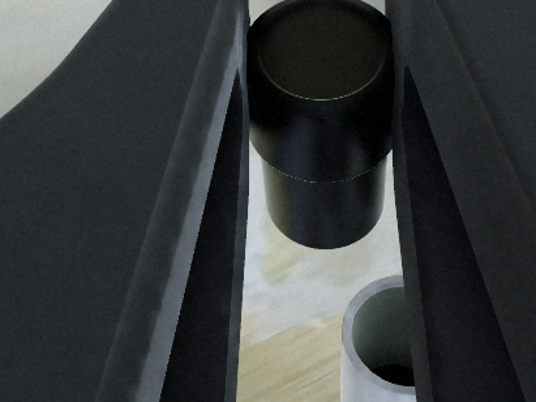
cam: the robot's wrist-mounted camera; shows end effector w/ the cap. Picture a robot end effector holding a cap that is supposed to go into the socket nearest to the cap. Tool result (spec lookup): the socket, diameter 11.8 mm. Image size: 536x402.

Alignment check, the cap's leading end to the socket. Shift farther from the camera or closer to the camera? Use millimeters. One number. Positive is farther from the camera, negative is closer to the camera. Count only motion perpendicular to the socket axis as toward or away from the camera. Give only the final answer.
-4
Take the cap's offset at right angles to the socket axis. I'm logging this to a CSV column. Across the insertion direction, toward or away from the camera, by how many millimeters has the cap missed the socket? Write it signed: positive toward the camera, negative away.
-4
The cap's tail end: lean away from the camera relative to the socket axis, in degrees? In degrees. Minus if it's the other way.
-4
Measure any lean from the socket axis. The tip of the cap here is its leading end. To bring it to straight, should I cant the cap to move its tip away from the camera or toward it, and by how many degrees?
Tip toward the camera, 4°
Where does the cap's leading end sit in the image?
(324, 199)
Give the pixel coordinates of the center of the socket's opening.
(407, 331)
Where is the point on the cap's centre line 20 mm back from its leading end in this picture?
(321, 77)
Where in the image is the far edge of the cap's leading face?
(328, 149)
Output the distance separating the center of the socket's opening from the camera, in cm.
11.4 cm
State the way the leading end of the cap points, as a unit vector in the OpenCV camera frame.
[0.08, 0.65, 0.76]
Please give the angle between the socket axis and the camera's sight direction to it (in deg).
28°
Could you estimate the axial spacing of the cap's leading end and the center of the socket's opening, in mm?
17 mm
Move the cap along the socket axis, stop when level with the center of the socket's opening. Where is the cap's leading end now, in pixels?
(325, 287)
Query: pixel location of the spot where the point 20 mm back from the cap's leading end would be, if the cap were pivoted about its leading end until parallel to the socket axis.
(324, 63)
